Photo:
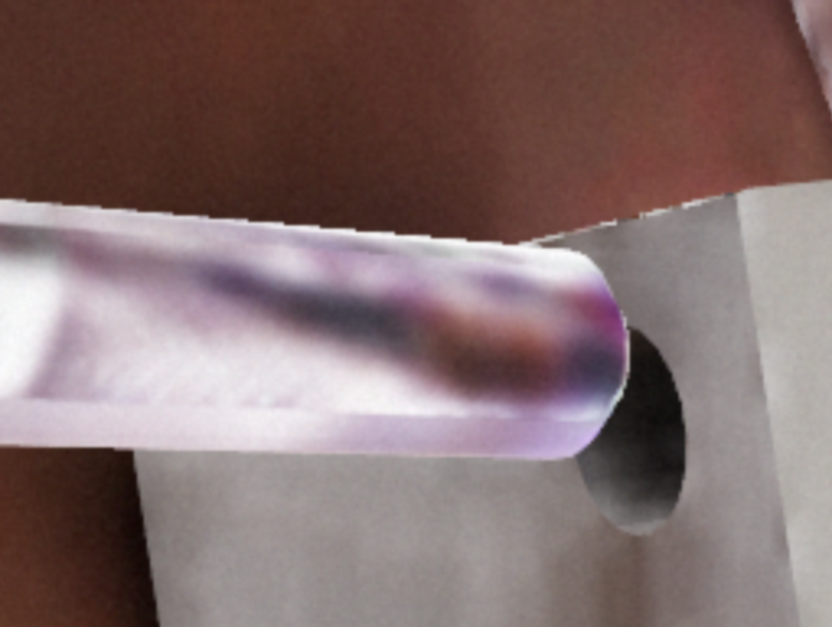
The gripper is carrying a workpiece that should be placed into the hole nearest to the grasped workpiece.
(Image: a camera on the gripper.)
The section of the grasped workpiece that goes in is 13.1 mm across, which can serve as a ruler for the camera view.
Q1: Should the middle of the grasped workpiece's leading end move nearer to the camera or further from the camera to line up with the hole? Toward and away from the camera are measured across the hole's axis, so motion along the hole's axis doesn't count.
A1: Further
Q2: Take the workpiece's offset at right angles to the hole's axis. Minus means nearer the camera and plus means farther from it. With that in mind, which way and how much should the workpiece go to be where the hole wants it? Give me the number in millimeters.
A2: +5.8 mm
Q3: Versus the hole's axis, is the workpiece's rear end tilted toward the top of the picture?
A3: Yes
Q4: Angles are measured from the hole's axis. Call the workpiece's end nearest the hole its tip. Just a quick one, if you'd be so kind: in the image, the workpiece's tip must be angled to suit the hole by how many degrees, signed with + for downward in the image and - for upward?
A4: -9°
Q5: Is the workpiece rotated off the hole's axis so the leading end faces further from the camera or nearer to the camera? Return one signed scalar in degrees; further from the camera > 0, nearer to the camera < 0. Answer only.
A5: 4
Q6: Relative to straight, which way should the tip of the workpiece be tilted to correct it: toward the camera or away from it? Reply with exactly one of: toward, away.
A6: toward
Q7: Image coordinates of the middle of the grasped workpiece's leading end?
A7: (592, 356)
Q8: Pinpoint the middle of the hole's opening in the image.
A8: (626, 429)
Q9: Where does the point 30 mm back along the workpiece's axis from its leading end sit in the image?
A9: (165, 332)
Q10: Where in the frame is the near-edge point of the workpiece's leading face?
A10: (644, 349)
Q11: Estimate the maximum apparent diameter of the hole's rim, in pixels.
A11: 213 px
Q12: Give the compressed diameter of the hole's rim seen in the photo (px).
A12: 113 px
